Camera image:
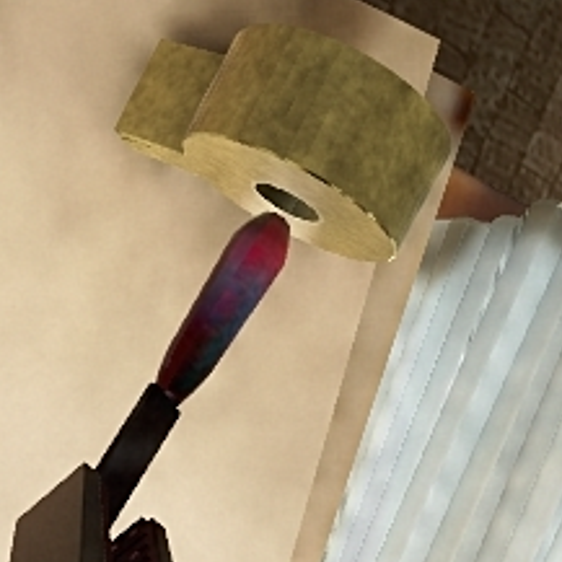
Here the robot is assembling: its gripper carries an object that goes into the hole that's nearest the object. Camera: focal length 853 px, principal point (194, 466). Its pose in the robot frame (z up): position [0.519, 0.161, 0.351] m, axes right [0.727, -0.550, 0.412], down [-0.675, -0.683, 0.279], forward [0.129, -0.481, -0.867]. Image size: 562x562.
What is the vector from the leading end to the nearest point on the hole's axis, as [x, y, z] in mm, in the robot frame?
[0.1, -0.3, 0.1]
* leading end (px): (274, 224)
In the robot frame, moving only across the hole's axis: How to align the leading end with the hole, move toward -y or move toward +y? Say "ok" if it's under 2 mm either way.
ok
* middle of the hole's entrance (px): (287, 202)
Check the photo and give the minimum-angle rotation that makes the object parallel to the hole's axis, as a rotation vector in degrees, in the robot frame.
[7, -18, 14]
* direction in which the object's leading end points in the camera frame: [0.48, -0.81, 0.34]
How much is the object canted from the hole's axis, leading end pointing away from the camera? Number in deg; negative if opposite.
23
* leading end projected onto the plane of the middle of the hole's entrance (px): (286, 202)
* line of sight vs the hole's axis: 76°
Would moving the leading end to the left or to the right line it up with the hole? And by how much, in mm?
right, 0.3 mm
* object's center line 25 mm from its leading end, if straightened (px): (231, 305)
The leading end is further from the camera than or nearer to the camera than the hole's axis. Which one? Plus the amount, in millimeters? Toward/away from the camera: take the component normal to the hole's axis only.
Unclear from this view: probably between 2.0 mm nearer and 9.0 mm further. A closer look or another angle would help.
